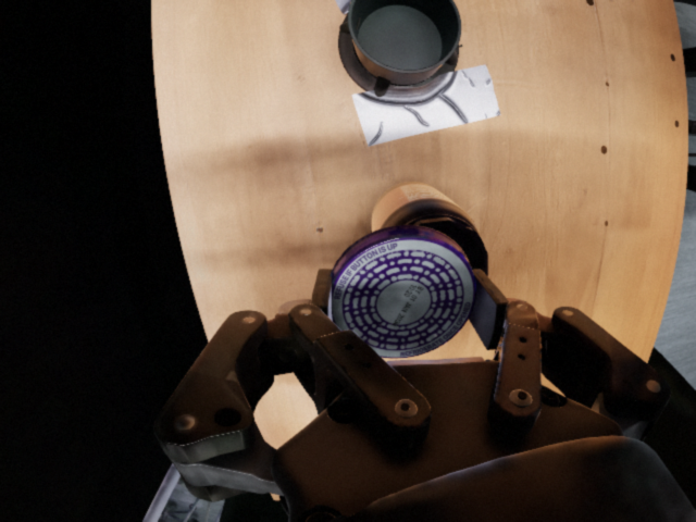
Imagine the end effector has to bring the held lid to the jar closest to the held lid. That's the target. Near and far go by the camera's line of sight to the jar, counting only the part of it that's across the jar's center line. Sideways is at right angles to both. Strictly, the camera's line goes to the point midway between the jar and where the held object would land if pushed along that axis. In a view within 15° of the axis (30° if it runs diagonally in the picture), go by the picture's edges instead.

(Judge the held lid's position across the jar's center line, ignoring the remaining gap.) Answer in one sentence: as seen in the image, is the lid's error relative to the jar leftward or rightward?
Its error is leftward.

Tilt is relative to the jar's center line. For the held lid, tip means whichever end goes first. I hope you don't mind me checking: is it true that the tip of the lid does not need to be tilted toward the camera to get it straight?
Yes

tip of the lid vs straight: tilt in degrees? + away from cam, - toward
-9°

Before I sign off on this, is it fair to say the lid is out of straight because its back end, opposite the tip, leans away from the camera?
Yes

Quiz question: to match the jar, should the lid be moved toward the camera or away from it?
Away from it

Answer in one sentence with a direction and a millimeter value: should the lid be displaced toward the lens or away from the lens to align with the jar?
It should be displaced 13.0 mm away from the lens.
